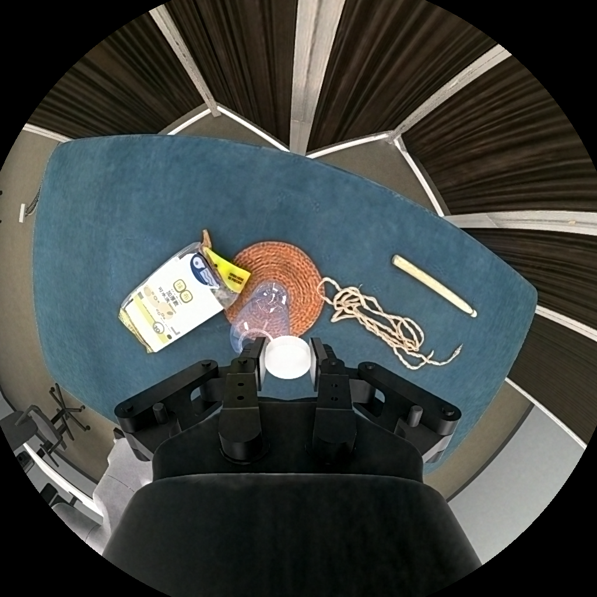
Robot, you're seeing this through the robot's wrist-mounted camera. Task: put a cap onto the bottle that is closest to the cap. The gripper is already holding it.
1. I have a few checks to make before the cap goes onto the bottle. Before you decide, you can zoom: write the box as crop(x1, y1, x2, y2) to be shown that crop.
crop(210, 250, 400, 440)
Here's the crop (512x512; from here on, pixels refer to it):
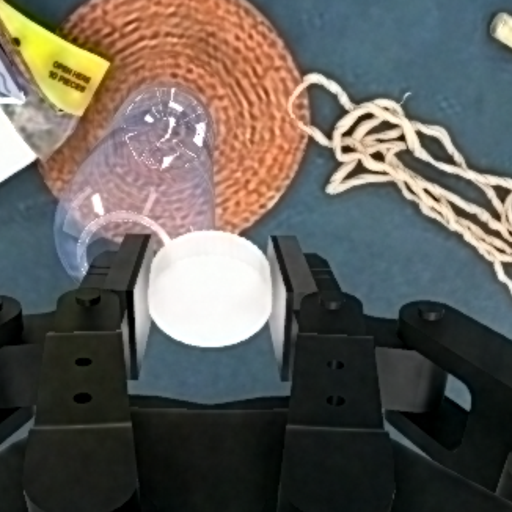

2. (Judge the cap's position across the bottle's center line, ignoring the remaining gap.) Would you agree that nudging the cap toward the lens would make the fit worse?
Yes

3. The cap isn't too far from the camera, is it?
No, it isn't.

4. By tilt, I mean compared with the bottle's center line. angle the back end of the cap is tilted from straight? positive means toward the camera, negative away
-12.3°

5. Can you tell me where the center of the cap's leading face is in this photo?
(210, 278)

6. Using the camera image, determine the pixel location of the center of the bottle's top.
(125, 258)

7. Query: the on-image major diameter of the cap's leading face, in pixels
122 px

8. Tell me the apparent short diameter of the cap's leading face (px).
91 px

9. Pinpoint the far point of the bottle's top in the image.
(121, 301)

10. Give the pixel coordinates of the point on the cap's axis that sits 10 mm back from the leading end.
(210, 304)

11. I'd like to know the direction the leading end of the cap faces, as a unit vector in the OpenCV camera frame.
[-0.03, -0.45, 0.89]

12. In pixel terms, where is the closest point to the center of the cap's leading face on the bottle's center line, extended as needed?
(114, 299)

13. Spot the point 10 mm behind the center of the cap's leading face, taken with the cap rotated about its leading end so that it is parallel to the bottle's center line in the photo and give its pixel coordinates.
(210, 297)

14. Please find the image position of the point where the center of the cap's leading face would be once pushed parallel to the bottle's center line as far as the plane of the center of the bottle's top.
(210, 238)
